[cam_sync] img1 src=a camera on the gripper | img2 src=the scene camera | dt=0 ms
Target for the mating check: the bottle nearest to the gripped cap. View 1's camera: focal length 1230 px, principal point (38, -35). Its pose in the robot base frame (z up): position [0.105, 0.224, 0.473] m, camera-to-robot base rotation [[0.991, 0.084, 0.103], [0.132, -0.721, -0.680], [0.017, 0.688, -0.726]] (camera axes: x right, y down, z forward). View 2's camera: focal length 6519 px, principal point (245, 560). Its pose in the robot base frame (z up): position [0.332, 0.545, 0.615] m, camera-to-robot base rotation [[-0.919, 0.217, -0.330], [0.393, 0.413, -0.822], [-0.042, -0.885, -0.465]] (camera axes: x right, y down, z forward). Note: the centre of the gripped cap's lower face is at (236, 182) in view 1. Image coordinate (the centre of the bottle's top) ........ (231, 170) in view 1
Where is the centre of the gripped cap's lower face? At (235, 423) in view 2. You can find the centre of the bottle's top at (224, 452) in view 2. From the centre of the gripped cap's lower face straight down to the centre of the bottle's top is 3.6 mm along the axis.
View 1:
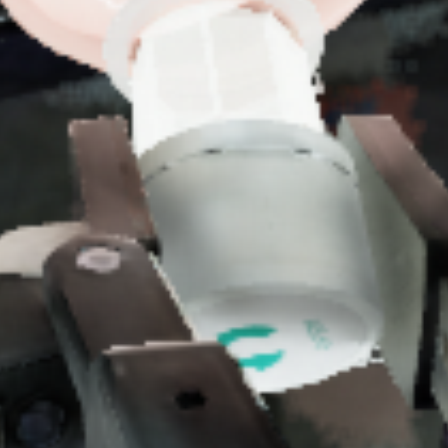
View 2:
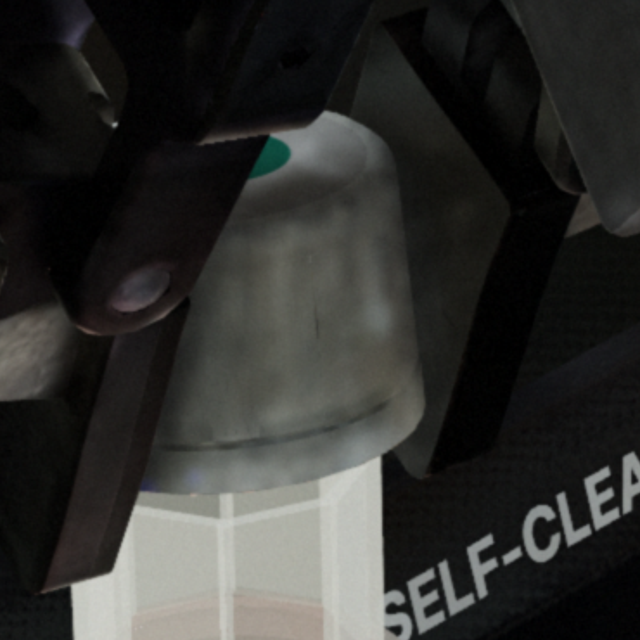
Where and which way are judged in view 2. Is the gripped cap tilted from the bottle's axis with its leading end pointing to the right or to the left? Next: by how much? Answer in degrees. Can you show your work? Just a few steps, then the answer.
Leading end at (235, 423)
10 mm back along its center line: (224, 312)
If it were straight, that would be at (230, 314)
The difference has a component of 6.1 px to the left
At about 12.11 px/mm, that's 6.1 / 12.11 = 0.5 mm
Its back end leans asin(0.5 / 10) = 3° that way, so its leading end points to the right
=> right, 3 degrees
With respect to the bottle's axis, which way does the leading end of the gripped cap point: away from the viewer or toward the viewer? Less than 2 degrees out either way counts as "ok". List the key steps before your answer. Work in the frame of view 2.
Leading end at (235, 423)
10 mm back along its center line: (224, 312)
If it were straight, that would be at (230, 314)
The difference has a component of 3.0 px away from the viewer
At about 5.22 px/mm, that's 3.0 / 5.22 = 0.6 mm
Its back end leans asin(0.6 / 10) = 3° that way, so its leading end points toward the viewer
=> toward
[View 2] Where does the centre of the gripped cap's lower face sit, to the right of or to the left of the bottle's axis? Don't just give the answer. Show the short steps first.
Leading end at (235, 423), bottle at (224, 452)
Gap along the axis ≈ 3.6 mm
Pushed straight on, it lands at (237, 461)
Its miss has a component of 12.7 px to the right
Scale that way ≈ 11.96 px/mm
Offset = 12.7 / 11.96 = 1.1 mm
=> right
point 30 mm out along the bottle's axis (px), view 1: (263, 372)
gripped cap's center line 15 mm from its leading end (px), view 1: (252, 284)
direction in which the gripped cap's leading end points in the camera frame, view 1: [-0.03, -0.74, 0.67]
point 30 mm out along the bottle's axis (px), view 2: (208, 124)
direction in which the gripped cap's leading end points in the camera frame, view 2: [0.09, 0.91, 0.41]
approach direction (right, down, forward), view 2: [0.04, 0.88, 0.46]
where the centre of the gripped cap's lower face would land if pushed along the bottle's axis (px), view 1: (232, 161)
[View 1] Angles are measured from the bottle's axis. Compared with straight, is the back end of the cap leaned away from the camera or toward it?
Away from the camera
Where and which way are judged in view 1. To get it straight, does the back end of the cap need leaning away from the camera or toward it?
Toward the camera
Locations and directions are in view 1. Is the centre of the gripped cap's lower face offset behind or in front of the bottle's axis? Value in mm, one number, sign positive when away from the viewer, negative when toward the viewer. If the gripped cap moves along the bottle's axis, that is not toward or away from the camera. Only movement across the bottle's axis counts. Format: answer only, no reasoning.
-2.1
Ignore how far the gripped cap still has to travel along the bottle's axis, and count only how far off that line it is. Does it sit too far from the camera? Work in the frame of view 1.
No.
